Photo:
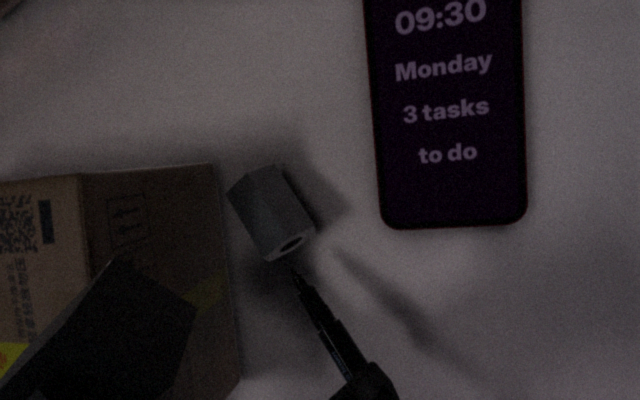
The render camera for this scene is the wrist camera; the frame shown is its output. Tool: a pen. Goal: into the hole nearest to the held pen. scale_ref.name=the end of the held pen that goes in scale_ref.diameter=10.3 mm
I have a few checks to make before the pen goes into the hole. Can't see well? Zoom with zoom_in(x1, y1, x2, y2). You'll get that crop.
zoom_in(220, 200, 330, 310)
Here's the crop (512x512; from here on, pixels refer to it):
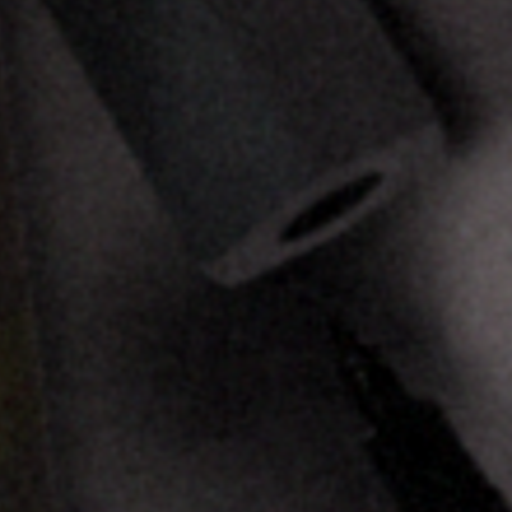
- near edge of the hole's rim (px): (325, 195)
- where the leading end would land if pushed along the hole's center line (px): (286, 245)
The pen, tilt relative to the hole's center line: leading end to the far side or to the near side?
far side
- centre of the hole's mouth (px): (331, 207)
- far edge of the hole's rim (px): (336, 218)
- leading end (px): (330, 316)
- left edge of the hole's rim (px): (277, 241)
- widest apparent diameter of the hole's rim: 126 px
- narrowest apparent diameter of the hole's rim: 25 px
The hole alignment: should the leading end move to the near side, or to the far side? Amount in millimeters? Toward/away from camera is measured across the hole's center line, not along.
Hard to tell from this view: probably between 12.0 mm to the near side and 0.0 mm. A closer look or another angle would help.
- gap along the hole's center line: 10.0 mm
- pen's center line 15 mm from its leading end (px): (398, 423)
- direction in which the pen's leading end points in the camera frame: [-0.55, -0.76, 0.34]
